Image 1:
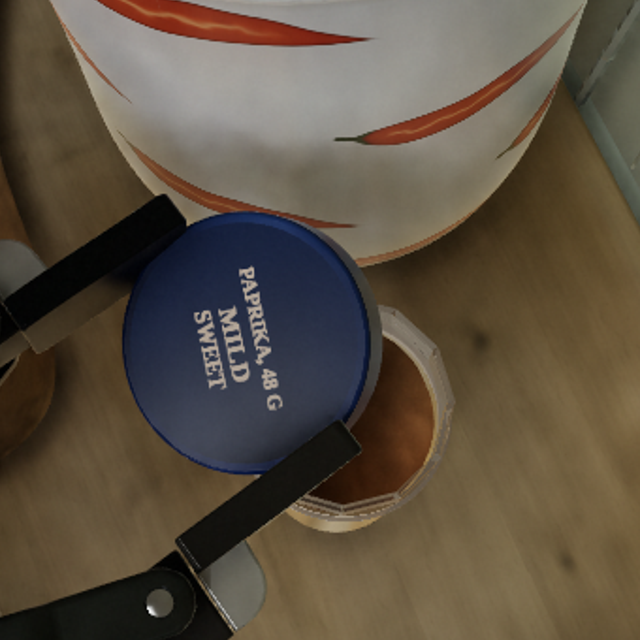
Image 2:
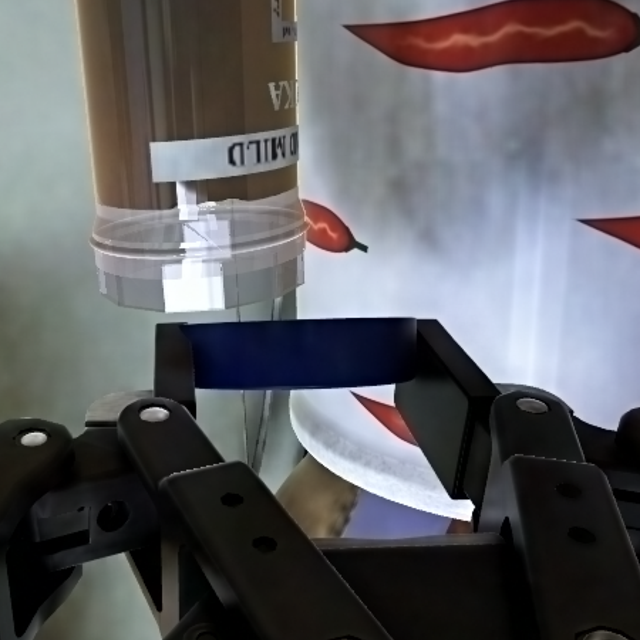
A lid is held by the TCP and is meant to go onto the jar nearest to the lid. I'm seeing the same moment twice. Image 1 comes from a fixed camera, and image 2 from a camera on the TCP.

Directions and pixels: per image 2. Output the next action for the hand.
Swing the lid's rear end 19° farther from the camera, pivoting on its leading end. Move the lid 19.1 mm left and 5.0 mm farther from the camera. Then push it straight on.
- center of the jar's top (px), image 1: [342, 401]
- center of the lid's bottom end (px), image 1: [258, 341]
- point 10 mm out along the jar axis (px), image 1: [343, 392]
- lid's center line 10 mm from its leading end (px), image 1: [243, 342]
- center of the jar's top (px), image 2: [202, 281]
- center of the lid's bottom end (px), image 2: [294, 321]
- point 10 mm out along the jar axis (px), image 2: [206, 325]
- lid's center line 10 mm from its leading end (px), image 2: [295, 368]
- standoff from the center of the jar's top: 8.7 mm
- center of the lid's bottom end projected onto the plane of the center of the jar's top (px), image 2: [292, 282]
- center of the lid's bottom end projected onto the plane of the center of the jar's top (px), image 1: [260, 351]

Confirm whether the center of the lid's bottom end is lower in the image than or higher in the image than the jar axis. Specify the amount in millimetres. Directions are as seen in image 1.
higher, 11.0 mm
